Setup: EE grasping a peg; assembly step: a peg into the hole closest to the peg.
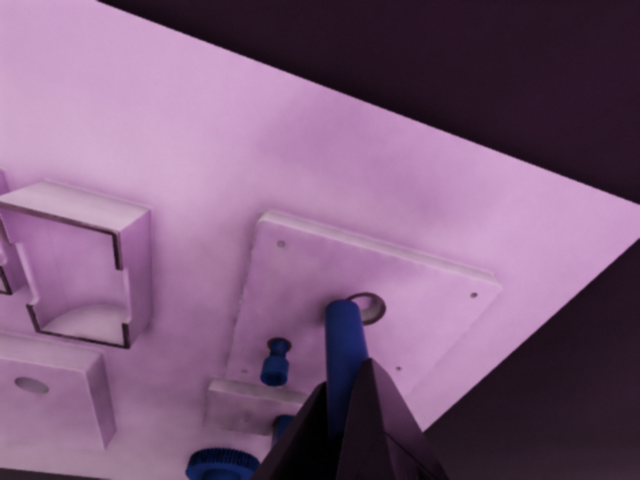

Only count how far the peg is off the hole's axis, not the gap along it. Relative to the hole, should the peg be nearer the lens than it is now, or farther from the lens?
Farther
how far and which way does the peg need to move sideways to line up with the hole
9.6 mm right
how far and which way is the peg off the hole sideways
9.6 mm left
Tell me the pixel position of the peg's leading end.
[341, 311]
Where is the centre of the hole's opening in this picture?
[362, 309]
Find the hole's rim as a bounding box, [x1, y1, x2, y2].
[344, 296, 380, 322]
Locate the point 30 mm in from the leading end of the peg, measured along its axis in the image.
[349, 376]
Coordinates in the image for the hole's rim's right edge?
[380, 307]
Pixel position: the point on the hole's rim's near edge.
[361, 296]
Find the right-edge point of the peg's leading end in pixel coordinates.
[359, 309]
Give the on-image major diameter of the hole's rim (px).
36 px
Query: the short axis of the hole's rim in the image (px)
26 px
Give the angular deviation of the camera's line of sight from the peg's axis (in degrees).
47 deg
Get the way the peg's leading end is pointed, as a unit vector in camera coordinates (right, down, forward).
[-0.01, -0.51, 0.86]
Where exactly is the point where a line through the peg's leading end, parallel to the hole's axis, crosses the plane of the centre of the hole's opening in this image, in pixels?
[341, 302]
